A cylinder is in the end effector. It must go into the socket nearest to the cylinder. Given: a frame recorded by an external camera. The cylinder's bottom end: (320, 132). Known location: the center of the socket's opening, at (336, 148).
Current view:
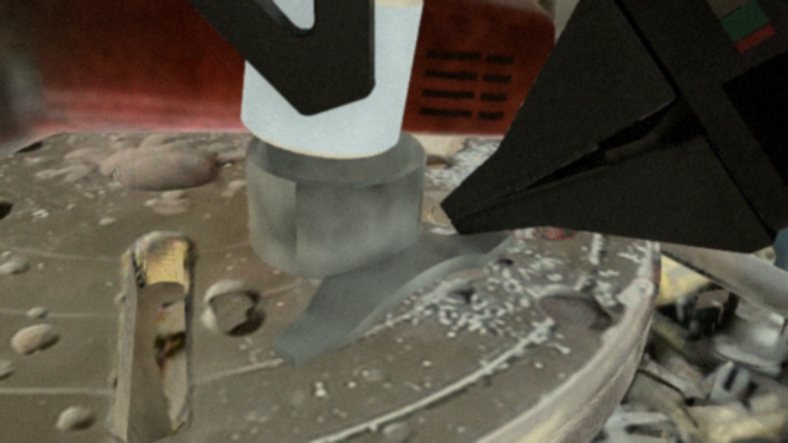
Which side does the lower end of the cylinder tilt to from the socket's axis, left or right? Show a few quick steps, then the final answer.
Lower end at (320, 132)
10 mm back along its center line: (326, 88)
If it were straight, that would be at (320, 88)
The difference has a component of 5.6 px right
At about 4.69 px/mm, that's 5.6 / 4.69 = 1.2 mm
Its back end leans asin(1.2 / 10) = 7° that way, so its lower end points left
=> left
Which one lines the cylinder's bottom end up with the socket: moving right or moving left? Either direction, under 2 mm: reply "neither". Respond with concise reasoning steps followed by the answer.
Lower end at (320, 132), socket at (336, 148)
Gap along the axis ≈ 3.6 mm
Pushed straight in, it lands at (320, 147)
Its miss has a component of 16.8 px left
Scale that way ≈ 4.51 px/mm
Offset = 16.8 / 4.51 = 3.7 mm
=> right
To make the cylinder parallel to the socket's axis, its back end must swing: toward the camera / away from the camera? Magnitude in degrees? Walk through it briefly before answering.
Lower end at (320, 132)
10 mm back along its center line: (326, 88)
If it were straight, that would be at (320, 88)
The difference has a component of 0.8 px away from the camera
At about 1.5 px/mm, that's 0.8 / 1.5 = 0.5 mm
Its back end leans asin(0.5 / 10) = 3° that way, so its lower end points toward the camera
=> toward, 3 degrees
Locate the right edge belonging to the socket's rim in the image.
(415, 150)
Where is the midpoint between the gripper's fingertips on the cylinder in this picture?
(353, 80)
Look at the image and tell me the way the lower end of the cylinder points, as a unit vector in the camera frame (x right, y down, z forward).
[-0.17, 0.90, 0.41]
